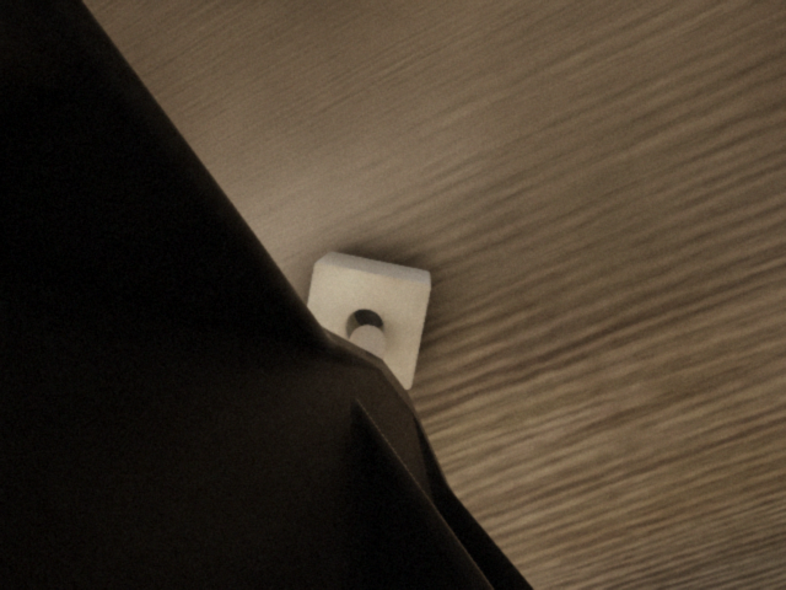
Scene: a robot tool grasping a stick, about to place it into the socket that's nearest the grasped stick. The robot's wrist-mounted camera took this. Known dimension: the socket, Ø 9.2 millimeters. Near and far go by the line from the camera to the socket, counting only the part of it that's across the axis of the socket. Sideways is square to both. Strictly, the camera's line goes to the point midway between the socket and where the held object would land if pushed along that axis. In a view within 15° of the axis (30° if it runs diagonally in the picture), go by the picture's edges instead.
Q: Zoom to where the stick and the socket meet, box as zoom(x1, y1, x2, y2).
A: zoom(310, 250, 440, 380)
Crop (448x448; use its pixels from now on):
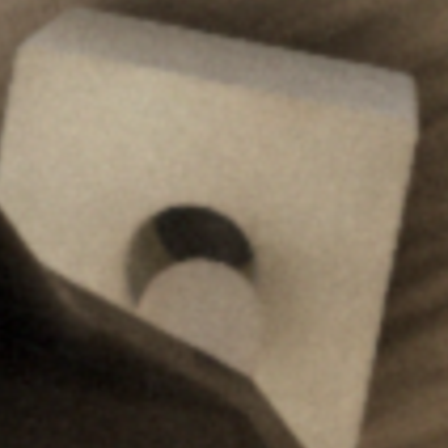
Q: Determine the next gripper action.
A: Move the stick 2.1 mm left and 2.2 mm toward the camera. Then slide it straight in.
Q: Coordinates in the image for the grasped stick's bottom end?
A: [201, 317]
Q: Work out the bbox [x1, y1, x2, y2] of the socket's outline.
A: [124, 207, 254, 332]
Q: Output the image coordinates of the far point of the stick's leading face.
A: [180, 371]
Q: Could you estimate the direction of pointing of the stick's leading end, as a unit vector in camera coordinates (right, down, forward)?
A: [0.05, -0.26, 0.97]
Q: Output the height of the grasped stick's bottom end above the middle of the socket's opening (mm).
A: 2.2
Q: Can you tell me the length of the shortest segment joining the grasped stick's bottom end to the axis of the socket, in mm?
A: 3.0
